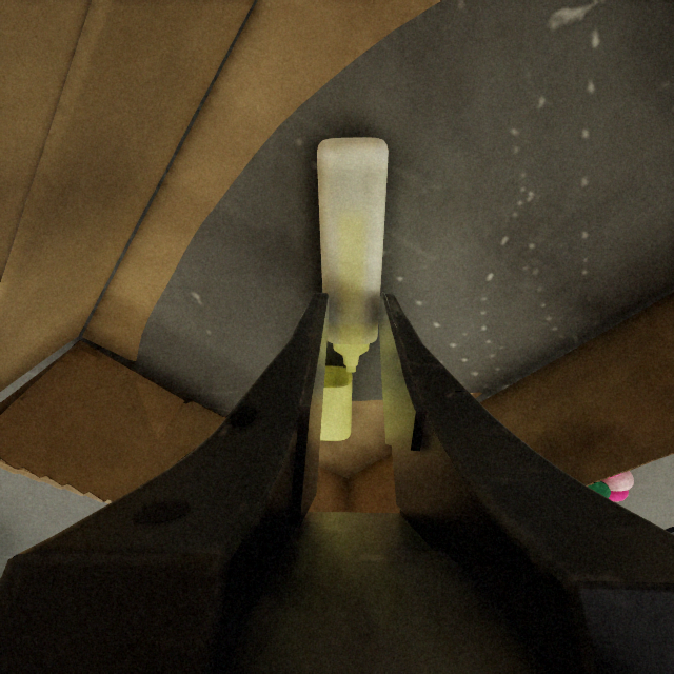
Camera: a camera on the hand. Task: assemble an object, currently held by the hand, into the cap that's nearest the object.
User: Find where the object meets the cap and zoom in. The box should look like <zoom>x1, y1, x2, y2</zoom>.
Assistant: <zoom>290, 290, 440, 440</zoom>
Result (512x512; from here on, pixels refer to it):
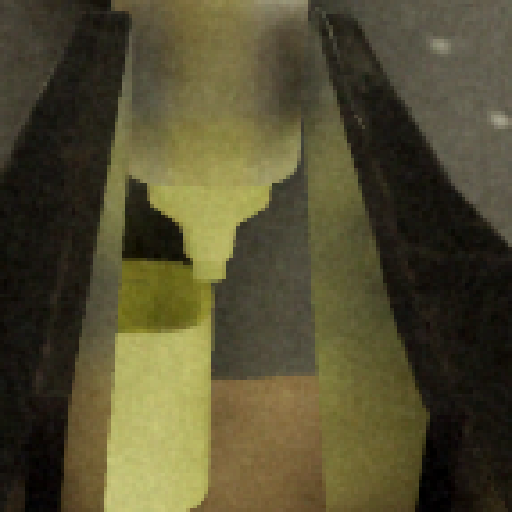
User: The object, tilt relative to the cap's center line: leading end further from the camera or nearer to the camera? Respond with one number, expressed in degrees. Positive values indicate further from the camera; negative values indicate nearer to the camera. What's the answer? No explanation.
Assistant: 1.3
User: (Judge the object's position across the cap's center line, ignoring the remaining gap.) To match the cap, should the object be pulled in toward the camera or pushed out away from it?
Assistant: Pulled in
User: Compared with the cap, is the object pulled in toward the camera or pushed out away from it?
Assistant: Pushed out
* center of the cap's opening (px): [130, 294]
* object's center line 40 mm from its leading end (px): [209, 41]
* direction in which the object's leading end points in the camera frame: [0.02, 0.79, 0.61]
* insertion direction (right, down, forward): [0.02, 0.81, 0.59]
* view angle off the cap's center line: 47.4 deg
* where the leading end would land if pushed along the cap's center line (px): [208, 287]
